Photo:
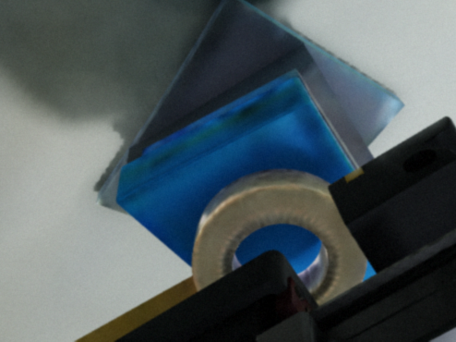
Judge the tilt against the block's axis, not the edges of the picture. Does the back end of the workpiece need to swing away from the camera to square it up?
Yes

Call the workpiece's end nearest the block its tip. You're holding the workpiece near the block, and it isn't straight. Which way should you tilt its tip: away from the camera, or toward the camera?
toward

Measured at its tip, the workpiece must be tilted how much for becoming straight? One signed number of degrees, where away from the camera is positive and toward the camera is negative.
-13°

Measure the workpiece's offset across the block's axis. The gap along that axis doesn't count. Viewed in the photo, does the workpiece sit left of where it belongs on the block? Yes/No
Yes

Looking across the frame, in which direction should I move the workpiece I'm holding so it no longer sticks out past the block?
To the right.

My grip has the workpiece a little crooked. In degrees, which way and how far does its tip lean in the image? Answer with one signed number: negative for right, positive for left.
-4°

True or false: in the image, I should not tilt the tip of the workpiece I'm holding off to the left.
False

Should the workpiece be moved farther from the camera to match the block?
Yes
